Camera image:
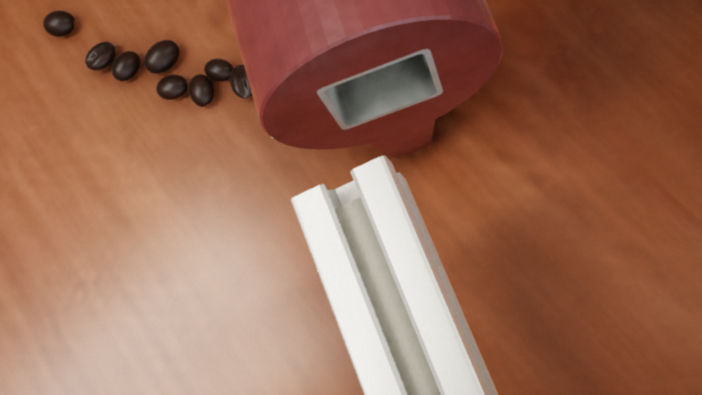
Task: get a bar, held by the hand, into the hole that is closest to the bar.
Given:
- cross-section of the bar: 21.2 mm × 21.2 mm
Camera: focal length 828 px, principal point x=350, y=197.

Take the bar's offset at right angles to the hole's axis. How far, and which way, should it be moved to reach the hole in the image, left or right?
13.1 mm right
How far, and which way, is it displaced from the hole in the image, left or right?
13.1 mm left
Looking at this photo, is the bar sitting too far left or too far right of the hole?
It's sitting too far left.
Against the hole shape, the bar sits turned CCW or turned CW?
CCW
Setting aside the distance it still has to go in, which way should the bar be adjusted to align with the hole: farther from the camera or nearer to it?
Farther
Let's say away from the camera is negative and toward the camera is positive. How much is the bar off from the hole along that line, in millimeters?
+4.1 mm
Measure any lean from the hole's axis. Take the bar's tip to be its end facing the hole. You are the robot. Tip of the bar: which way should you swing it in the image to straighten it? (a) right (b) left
a
